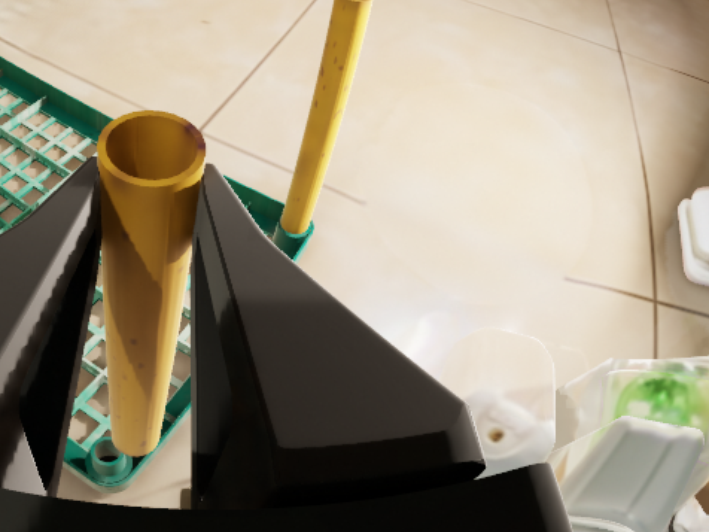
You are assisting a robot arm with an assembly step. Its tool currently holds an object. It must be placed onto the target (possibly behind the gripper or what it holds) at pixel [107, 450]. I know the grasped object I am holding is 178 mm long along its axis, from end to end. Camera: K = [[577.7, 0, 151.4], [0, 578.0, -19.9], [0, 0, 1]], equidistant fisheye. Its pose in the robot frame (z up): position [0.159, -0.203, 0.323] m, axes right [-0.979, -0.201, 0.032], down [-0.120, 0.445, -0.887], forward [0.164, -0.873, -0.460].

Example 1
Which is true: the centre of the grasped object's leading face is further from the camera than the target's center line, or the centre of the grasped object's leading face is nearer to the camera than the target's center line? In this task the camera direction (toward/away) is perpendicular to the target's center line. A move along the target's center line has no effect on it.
Nearer
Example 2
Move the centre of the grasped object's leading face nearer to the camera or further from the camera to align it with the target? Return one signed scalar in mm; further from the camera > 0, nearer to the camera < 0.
3
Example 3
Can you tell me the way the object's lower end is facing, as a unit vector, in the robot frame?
[0.01, -0.02, -1.00]
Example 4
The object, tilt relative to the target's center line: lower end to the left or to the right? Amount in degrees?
0°
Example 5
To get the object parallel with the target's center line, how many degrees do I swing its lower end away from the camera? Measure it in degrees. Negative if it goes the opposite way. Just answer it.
-1
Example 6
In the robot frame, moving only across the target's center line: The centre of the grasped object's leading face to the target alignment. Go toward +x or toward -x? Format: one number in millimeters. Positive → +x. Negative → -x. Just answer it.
13
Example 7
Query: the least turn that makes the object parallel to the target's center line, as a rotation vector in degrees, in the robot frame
[1, 1, 0]
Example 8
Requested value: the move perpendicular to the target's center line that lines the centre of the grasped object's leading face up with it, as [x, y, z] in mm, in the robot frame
[12.5, 0.7, 0.0]
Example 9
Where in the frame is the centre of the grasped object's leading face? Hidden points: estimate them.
(135, 435)
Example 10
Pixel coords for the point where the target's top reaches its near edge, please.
(108, 465)
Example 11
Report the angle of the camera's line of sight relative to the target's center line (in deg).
16°
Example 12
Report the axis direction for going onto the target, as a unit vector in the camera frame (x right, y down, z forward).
[-0.03, 0.89, 0.46]
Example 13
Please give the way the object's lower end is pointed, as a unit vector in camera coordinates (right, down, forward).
[-0.04, 0.88, 0.48]
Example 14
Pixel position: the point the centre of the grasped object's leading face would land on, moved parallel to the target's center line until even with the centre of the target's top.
(134, 455)
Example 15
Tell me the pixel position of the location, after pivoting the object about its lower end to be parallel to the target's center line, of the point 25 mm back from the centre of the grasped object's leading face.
(136, 417)
